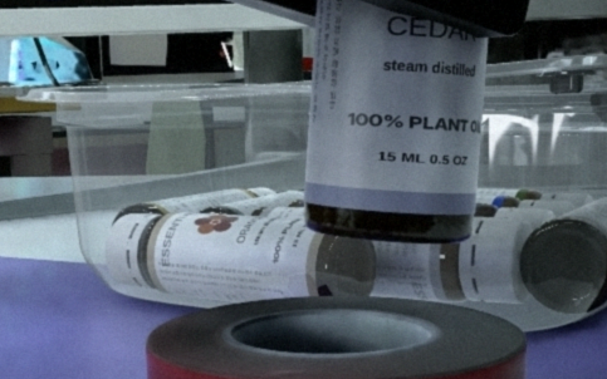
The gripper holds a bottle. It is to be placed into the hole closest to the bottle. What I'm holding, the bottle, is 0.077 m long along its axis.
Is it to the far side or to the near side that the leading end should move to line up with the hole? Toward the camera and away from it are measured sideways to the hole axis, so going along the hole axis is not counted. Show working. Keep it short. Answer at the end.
Leading end at (386, 234), hole at (330, 331)
Gap along the axis ≈ 12.6 mm
Pushed straight in, it lands at (387, 323)
Its miss has a component of 8.0 px to the far side
Scale that way ≈ 1.57 px/mm
Offset = 8.0 / 1.57 = 5.1 mm
=> near side
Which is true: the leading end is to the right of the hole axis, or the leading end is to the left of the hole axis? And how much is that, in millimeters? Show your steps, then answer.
Leading end at (386, 234), hole at (330, 331)
Gap along the axis ≈ 12.6 mm
Pushed straight in, it lands at (387, 323)
Its miss has a component of 58.0 px right
Scale that way ≈ 7.27 px/mm
Offset = 58.0 / 7.27 = 8.0 mm
=> right, 8.0 mm
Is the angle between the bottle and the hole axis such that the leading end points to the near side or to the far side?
near side
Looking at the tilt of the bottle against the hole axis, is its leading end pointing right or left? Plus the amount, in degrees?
left, 5°
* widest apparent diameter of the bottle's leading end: 169 px
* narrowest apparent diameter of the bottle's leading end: 15 px
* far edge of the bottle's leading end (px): (383, 227)
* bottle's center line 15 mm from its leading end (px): (393, 128)
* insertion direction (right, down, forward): [0.04, 1.00, 0.08]
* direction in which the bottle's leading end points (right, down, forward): [-0.06, 1.00, 0.05]
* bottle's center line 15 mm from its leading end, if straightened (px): (383, 128)
